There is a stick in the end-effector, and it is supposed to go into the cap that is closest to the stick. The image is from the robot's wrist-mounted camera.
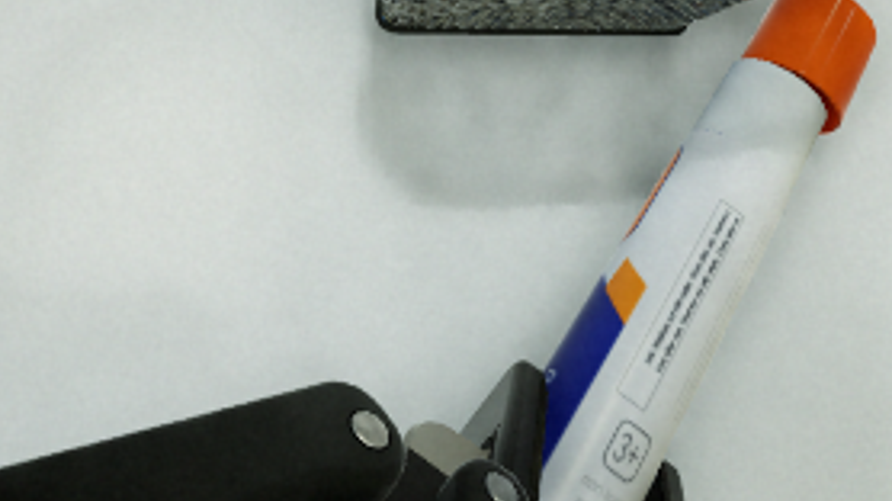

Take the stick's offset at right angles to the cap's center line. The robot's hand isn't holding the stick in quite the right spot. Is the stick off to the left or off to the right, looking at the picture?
It's off to the left.
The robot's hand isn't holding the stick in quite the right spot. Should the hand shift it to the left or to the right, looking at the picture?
It should shift it to the right.
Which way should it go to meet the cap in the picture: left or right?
Right
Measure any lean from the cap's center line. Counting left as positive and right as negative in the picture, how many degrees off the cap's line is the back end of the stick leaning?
2°
